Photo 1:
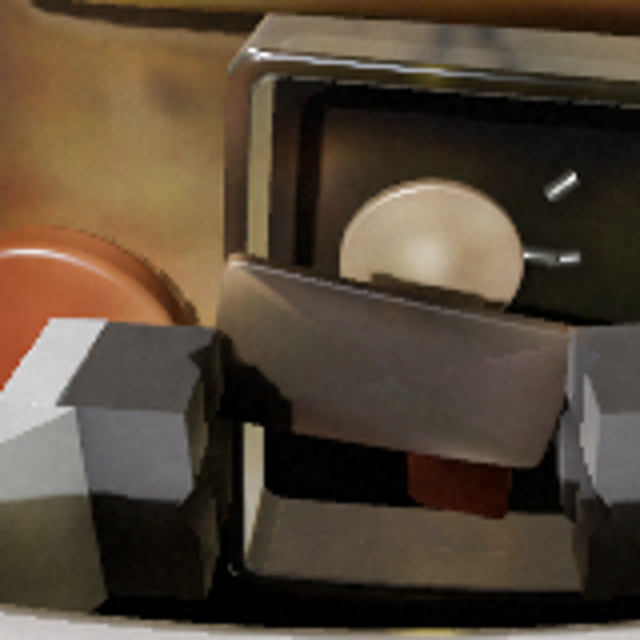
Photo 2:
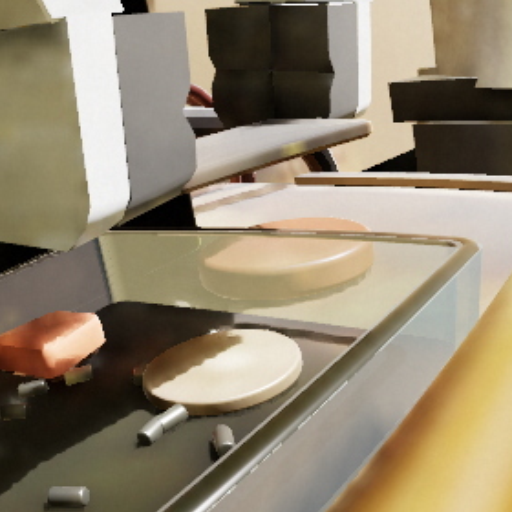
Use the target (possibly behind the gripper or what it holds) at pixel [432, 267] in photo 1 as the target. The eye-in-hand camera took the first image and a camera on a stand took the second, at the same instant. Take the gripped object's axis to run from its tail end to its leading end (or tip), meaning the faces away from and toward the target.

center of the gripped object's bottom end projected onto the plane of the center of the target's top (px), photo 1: (397, 222)
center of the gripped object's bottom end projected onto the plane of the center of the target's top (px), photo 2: (274, 352)
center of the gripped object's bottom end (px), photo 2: (240, 158)
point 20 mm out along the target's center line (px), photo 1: (435, 383)
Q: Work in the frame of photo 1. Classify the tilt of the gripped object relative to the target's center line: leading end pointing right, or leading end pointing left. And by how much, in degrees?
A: 0.6° left
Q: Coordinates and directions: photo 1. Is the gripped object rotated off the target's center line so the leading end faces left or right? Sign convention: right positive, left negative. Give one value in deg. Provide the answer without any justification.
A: -0.6
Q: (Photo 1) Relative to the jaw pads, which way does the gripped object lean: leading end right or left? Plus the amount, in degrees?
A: Hard to tell from this view: probably between 25.0° left and 16.0° right. I'd look again from closer, or from another side.
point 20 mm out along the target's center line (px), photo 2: (187, 204)
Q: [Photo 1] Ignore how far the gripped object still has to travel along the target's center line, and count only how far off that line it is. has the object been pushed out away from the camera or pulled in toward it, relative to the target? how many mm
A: pulled in toward the camera, 5.7 mm
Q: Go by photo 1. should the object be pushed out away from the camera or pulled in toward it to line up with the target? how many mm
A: pushed out away from the camera, 5.7 mm
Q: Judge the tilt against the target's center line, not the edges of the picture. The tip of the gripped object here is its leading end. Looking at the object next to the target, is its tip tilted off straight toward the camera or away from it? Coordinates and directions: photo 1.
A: Its tip is tilted off away from the camera.
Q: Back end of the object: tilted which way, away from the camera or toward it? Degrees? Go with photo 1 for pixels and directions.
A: Toward the camera, 3.3°
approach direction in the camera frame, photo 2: [0.21, 0.88, 0.43]
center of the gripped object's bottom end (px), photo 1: (393, 362)
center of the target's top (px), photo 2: (220, 361)
